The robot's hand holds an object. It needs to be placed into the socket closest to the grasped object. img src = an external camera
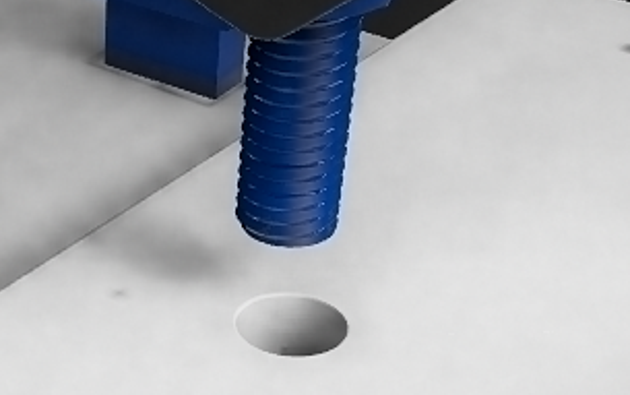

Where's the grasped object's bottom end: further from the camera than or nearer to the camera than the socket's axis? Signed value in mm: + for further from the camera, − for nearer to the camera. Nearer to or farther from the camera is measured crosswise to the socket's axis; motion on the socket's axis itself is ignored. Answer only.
2.1

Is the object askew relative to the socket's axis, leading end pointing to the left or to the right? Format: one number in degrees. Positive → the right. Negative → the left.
1

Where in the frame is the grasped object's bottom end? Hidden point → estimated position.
(285, 220)

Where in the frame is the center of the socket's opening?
(291, 323)

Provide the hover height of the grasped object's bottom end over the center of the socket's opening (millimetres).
8.5 mm

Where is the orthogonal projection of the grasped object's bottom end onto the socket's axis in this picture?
(301, 235)

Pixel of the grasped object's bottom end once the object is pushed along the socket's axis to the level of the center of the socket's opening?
(276, 307)
